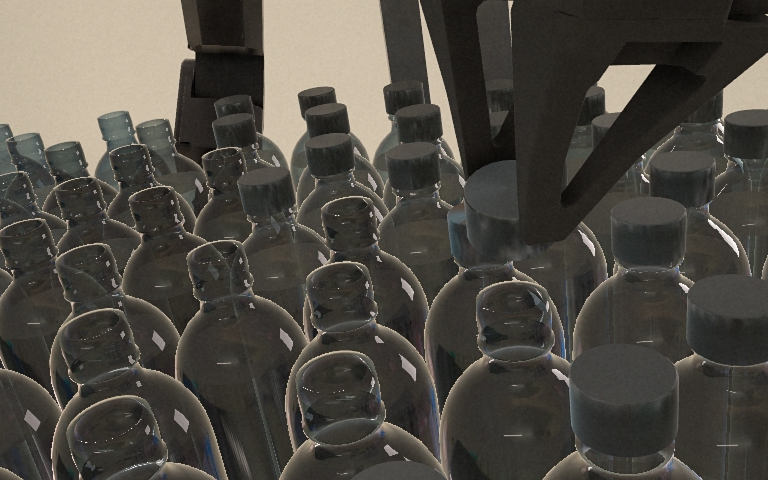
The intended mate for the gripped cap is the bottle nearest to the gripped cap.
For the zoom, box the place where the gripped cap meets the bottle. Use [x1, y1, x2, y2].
[390, 130, 640, 380]
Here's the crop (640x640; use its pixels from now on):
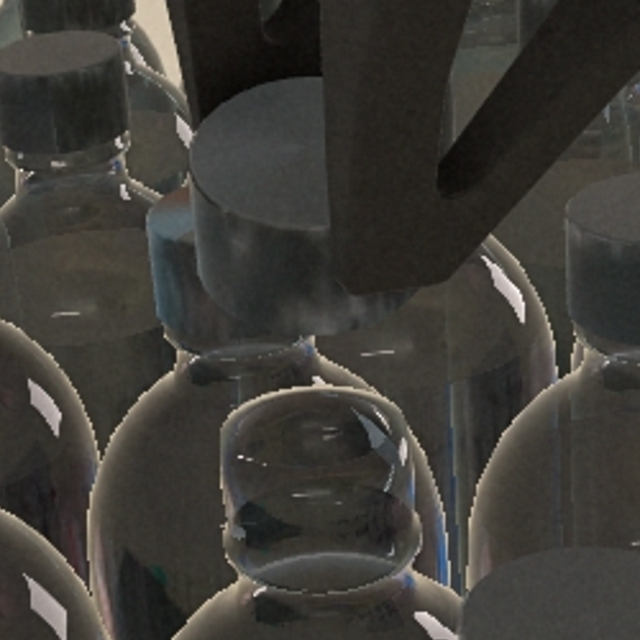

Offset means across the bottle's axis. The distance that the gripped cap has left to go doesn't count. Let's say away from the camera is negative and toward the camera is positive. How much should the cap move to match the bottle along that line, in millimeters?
-9.1 mm

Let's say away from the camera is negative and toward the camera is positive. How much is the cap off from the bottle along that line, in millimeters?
+9.1 mm

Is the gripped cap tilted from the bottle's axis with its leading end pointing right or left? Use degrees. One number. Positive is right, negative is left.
-1.3

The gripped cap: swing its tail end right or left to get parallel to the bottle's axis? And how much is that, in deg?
Left, 1.3°

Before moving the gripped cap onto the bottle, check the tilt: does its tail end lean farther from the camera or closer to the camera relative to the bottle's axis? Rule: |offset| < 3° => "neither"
Closer

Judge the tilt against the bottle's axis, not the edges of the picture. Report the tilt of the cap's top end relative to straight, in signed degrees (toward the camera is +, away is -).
+17.5°
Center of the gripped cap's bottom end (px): [312, 255]
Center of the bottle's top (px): [312, 428]
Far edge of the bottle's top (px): [309, 384]
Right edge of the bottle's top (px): [408, 421]
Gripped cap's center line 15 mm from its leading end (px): [307, 160]
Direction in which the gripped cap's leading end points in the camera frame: [0.15, 0.73, 0.66]
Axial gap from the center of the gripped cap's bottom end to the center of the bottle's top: 29.2 mm
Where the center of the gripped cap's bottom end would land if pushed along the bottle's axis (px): [329, 462]
